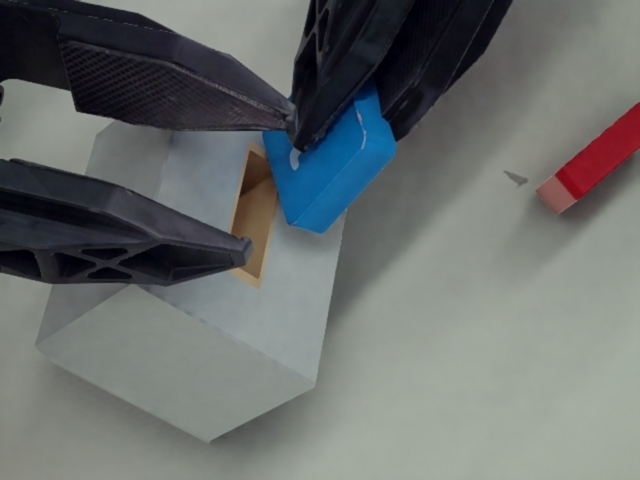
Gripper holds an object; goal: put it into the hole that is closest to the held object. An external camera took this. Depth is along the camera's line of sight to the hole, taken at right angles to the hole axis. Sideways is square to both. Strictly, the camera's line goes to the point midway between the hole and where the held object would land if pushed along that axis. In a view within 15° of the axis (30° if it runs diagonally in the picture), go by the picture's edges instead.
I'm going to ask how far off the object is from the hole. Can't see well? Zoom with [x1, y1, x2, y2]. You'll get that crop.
[170, 90, 450, 370]
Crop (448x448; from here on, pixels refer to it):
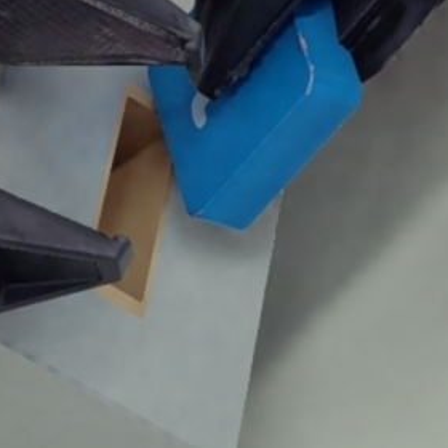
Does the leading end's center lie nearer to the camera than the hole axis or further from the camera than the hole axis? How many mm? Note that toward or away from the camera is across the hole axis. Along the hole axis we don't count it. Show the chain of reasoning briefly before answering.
Leading end at (190, 150), hole at (134, 197)
Gap along the axis ≈ 3.9 mm
Pushed straight in, it lands at (174, 160)
Its miss has a component of 53.1 px further from the camera
Scale that way ≈ 4.62 px/mm
Offset = 53.1 / 4.62 = 11.5 mm
Final answer: 11.5 mm further
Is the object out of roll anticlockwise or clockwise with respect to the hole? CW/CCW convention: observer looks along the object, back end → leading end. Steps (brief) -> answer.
Across its leading end, its midline runs from (165, 142) to (215, 157)
Matched to the hole, that would run from (164, 137) to (216, 163)
So it's rolled about 16° anticlockwise
Final answer: anticlockwise
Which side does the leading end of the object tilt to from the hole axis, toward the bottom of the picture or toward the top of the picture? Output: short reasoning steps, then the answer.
Leading end at (190, 150)
30 mm back along its center line: (306, 18)
If it were straight, that would be at (320, 66)
The difference has a component of 48.1 px toward the top of the picture
At about 6.99 px/mm, that's 48.1 / 6.99 = 6.9 mm
Its back end leans asin(6.9 / 30) = 13° that way, so its leading end points toward the bottom of the picture
Final answer: down
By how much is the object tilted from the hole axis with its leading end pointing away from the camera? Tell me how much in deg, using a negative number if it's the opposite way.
-9
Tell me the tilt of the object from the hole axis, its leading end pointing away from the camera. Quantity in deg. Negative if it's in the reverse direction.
-9
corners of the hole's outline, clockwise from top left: (127, 95), (179, 127), (142, 303), (87, 271)
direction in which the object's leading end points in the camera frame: [-0.57, 0.61, 0.55]
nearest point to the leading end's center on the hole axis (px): (150, 187)
